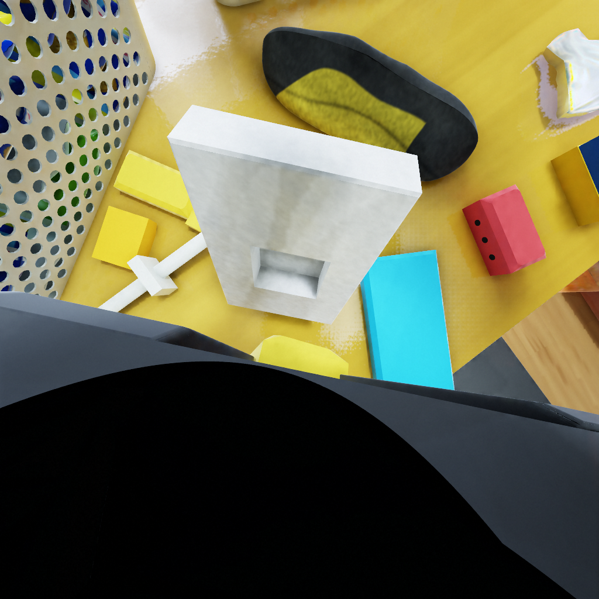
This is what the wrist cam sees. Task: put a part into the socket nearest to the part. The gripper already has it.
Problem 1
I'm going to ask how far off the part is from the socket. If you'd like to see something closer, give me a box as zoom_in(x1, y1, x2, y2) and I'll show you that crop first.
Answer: zoom_in(170, 180, 430, 440)
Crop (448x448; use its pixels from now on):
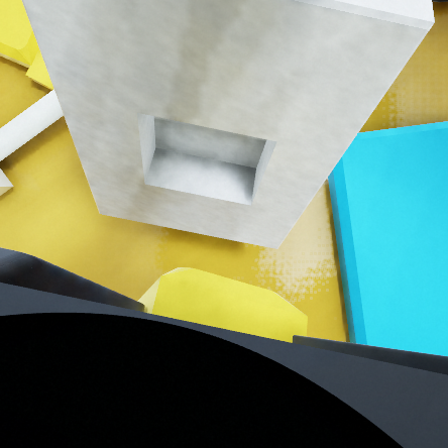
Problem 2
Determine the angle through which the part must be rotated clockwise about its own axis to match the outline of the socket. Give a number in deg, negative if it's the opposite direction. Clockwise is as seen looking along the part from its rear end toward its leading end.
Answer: -14.2
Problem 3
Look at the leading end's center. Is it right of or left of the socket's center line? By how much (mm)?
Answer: right, 9.5 mm
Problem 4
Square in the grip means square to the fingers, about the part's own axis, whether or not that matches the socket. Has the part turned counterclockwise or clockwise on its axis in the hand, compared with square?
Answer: clockwise
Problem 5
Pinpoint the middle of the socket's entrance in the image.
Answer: [202, 165]
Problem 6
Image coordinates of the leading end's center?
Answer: [214, 292]
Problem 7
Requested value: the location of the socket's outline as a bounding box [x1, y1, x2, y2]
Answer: [137, 112, 277, 205]
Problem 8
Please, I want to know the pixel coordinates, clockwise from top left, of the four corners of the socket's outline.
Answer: [137, 112], [277, 141], [251, 205], [144, 184]
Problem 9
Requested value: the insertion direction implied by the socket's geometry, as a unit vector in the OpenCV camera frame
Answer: [0.16, -0.87, 0.46]
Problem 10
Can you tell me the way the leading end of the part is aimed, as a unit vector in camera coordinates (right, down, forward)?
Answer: [0.16, -0.87, 0.47]
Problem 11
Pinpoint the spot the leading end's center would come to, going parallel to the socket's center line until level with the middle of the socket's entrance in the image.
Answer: [235, 171]
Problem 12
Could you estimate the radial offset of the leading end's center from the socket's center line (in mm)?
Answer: 9.5 mm
